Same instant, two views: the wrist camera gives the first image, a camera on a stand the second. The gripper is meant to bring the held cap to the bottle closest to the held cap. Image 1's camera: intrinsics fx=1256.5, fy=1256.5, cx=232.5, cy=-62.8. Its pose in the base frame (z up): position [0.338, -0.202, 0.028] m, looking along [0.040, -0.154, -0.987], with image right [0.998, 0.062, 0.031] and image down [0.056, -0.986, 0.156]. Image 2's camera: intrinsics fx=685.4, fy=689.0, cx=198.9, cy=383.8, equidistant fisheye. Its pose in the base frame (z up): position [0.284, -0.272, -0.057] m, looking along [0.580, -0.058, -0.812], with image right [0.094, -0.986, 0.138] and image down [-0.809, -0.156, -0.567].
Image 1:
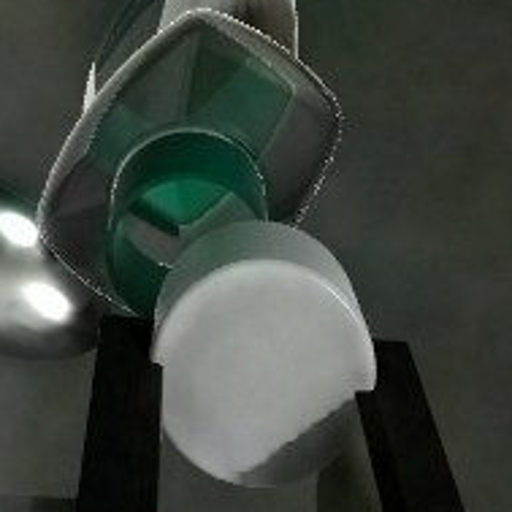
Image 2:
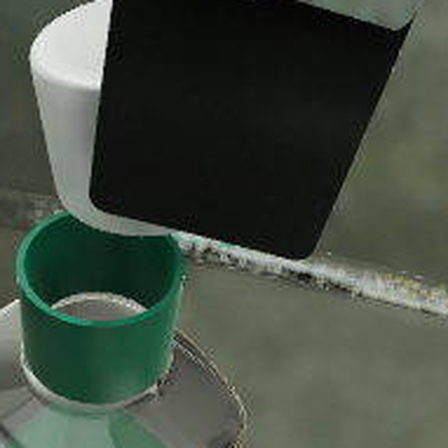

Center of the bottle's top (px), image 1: (188, 252)
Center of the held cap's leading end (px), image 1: (256, 321)
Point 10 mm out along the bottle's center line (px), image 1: (188, 287)
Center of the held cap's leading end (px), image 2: (153, 169)
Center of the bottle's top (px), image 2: (100, 261)
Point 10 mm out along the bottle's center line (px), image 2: (104, 196)
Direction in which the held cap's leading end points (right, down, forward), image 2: [0.03, 0.56, 0.83]
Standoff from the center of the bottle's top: 8 mm
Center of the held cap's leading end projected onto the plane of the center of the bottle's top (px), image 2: (147, 222)
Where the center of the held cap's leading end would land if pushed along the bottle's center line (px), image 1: (252, 290)
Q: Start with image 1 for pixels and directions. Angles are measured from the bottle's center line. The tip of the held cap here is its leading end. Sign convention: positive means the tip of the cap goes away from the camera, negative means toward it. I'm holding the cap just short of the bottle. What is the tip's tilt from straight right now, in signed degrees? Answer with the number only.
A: 9.7
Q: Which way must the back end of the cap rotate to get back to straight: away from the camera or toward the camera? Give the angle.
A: Away from the camera, 9.7°
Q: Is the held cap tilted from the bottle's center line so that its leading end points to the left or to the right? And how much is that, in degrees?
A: Right, 0.5 degrees
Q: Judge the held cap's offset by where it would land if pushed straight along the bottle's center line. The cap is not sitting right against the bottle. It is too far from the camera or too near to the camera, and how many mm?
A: Too far from the camera, by 5 mm.
